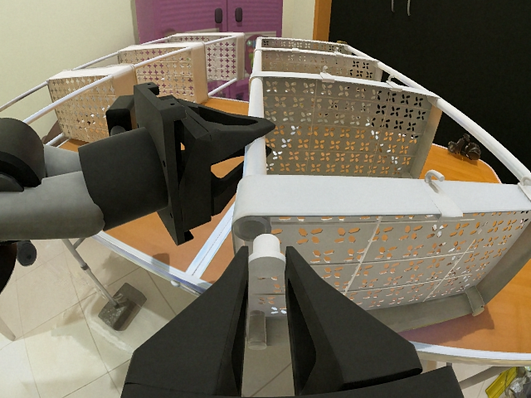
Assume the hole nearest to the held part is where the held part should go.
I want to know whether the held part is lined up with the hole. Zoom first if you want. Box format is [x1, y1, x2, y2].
[210, 180, 310, 280]
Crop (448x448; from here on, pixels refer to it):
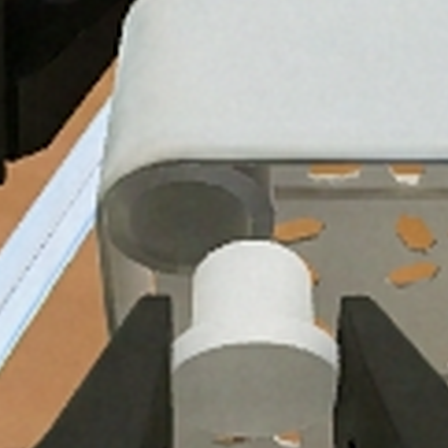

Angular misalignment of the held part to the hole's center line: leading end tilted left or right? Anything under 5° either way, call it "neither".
neither

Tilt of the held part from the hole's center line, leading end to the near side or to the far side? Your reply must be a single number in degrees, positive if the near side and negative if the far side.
1

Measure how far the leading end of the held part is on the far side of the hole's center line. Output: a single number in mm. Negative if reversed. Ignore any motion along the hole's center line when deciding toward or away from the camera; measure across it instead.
5.5

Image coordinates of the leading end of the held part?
[251, 274]

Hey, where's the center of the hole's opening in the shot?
[188, 224]

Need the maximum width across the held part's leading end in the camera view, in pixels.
117

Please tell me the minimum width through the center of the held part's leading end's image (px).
73

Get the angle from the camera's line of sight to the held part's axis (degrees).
51

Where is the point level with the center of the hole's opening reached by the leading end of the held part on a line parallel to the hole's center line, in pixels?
[251, 257]
